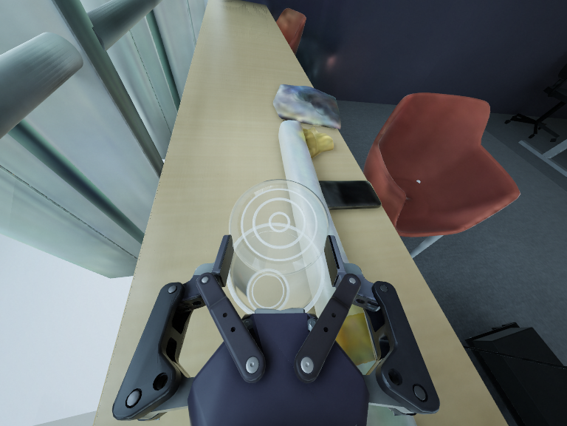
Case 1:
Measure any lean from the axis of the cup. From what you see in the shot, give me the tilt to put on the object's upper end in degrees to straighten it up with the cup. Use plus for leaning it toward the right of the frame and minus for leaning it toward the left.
3°
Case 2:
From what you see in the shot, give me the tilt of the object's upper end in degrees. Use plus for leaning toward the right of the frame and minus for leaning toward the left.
-3°
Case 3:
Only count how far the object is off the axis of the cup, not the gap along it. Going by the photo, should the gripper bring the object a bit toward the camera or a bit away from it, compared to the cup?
A bit toward the camera, 33.7 mm.
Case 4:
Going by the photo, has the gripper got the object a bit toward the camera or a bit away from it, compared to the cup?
A bit away from the camera, 33.7 mm.
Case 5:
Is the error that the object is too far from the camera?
Yes
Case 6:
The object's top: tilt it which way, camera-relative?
Away from the camera.
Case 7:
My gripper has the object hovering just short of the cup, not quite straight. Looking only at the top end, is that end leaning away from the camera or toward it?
Toward the camera.
